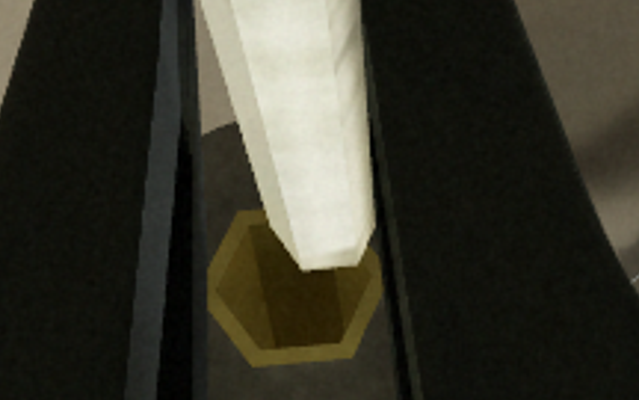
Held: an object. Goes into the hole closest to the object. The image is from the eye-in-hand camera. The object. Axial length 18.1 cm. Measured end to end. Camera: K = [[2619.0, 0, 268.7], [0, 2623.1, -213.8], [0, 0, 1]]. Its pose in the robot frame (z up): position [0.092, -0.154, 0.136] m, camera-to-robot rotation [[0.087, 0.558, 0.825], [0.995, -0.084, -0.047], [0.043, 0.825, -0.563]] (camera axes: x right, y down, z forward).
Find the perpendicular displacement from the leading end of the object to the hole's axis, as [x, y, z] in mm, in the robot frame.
[0.0, -3.4, 2.5]

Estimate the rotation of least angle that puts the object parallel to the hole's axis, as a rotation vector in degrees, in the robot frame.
[0, -15, 1]

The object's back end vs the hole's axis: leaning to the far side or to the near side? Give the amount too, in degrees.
Near side, 16°

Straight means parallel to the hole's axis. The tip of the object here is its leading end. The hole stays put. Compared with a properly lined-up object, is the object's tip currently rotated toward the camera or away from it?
The tip is rotated 16° away from the camera.

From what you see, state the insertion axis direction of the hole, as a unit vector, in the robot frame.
[1.00, 0.00, 0.00]

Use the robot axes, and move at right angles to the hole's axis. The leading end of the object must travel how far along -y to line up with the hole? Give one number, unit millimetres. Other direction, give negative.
+3.4

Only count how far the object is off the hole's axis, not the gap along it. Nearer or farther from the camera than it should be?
farther

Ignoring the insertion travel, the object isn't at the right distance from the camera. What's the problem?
It's too far from the camera.

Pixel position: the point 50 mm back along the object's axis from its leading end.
(305, 99)

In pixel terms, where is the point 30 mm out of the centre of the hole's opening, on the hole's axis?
(263, 129)

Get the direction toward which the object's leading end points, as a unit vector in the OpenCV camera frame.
[0.05, 0.32, 0.95]

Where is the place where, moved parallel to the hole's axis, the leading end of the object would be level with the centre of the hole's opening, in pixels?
(330, 254)
